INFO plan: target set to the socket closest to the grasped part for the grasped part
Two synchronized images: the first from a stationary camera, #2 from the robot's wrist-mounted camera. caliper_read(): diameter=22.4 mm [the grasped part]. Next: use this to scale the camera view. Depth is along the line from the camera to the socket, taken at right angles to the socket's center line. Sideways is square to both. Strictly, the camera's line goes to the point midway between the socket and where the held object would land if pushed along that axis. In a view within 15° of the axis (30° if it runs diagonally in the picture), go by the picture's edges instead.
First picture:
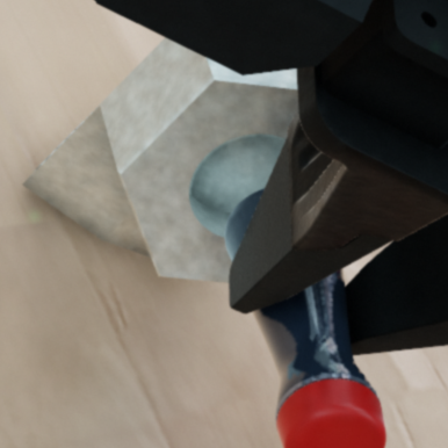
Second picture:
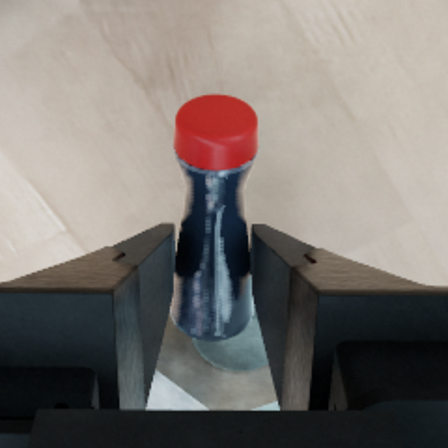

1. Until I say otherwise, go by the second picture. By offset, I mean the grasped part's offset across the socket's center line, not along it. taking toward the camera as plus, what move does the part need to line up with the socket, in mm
+3 mm
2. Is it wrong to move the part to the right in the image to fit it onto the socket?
No
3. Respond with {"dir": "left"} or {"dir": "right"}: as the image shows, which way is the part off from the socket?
{"dir": "left"}
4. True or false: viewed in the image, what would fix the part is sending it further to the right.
True
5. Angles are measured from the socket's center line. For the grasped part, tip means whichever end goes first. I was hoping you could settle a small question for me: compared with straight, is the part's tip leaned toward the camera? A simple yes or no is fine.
Yes
